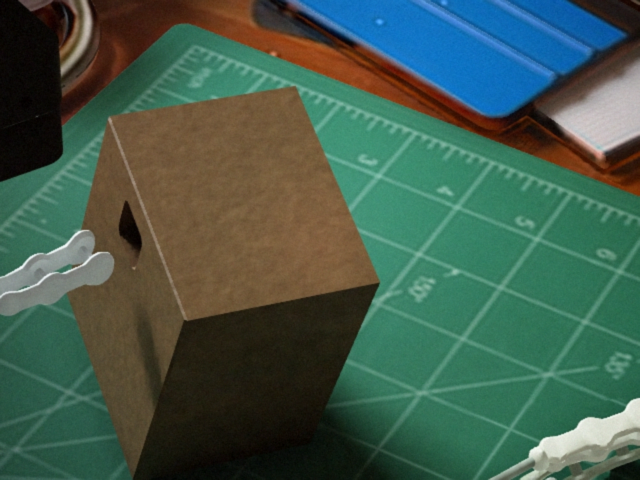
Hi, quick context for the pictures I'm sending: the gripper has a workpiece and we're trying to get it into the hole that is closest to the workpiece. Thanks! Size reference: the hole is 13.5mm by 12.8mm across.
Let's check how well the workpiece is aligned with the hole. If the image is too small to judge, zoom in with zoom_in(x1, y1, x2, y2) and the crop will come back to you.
zoom_in(10, 130, 220, 340)
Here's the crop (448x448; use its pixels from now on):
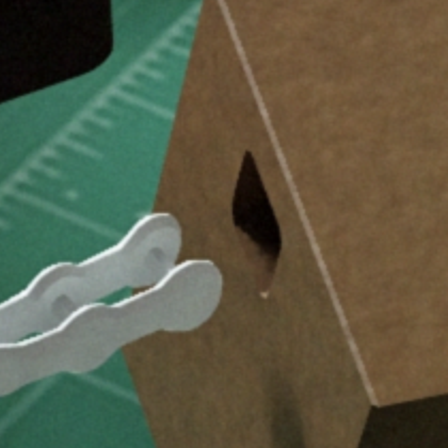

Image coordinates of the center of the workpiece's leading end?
(200,260)

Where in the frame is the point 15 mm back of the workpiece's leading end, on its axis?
(83,310)

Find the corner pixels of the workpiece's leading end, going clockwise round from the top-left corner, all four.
(177,205), (229,265), (223,316), (172,256)

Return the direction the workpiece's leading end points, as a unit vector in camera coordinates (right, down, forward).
[0.80, -0.35, 0.49]

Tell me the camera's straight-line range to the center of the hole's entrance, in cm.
54.6 cm

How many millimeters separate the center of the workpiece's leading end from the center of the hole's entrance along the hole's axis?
5 mm

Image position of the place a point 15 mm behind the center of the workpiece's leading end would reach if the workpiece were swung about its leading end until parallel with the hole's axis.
(68,285)

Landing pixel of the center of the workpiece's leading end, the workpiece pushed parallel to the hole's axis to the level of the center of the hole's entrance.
(245,252)

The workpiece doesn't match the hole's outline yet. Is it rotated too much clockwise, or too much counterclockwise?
It's rotated too much counterclockwise.

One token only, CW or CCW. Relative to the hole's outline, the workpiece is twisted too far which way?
CCW

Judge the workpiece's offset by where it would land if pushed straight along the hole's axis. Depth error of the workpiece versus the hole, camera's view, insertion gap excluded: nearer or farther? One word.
farther

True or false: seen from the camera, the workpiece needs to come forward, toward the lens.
True

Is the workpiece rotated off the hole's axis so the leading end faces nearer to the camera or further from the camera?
Further

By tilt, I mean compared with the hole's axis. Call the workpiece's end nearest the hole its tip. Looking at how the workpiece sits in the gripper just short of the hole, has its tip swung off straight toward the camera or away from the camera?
Its tip has swung 9° away from the camera.

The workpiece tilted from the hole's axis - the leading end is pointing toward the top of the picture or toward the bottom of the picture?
Up

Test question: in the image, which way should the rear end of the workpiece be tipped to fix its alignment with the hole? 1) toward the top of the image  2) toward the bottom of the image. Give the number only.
1

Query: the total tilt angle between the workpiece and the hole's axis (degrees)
14
